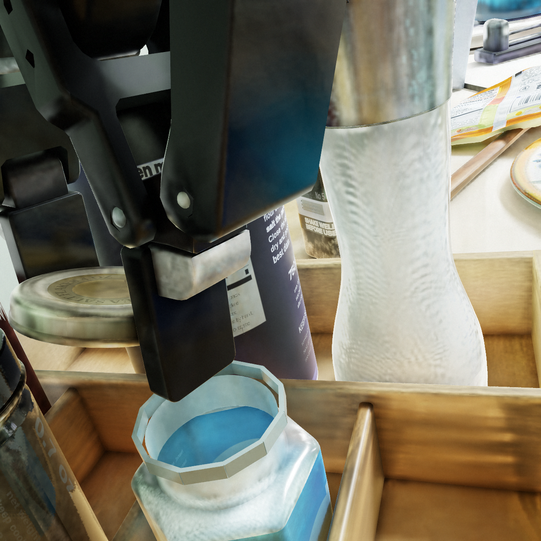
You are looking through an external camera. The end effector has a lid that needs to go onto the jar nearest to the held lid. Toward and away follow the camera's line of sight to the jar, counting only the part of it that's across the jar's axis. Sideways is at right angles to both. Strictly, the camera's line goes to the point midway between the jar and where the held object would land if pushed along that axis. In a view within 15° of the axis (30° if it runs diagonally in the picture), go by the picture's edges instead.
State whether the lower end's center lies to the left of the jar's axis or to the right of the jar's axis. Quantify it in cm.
left, 1.4 cm
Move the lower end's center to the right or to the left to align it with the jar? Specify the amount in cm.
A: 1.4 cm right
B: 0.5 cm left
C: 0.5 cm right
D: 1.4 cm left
A
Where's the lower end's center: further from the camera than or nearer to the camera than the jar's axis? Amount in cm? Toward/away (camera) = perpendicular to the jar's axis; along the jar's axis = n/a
further, 1.1 cm
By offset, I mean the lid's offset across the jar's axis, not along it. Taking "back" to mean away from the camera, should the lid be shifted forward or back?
forward
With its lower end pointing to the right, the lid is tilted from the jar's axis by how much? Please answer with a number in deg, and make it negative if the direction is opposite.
-19
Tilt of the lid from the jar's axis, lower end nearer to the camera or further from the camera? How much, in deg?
nearer, 9 degrees
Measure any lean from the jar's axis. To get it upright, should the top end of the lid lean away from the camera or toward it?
toward
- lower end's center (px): (115, 313)
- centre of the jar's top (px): (208, 409)
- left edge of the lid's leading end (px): (8, 317)
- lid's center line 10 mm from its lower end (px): (115, 275)
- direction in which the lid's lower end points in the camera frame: [-0.06, 0.97, 0.22]
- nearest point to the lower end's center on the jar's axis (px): (176, 312)
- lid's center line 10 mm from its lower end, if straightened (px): (102, 280)
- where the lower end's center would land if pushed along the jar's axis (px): (152, 407)
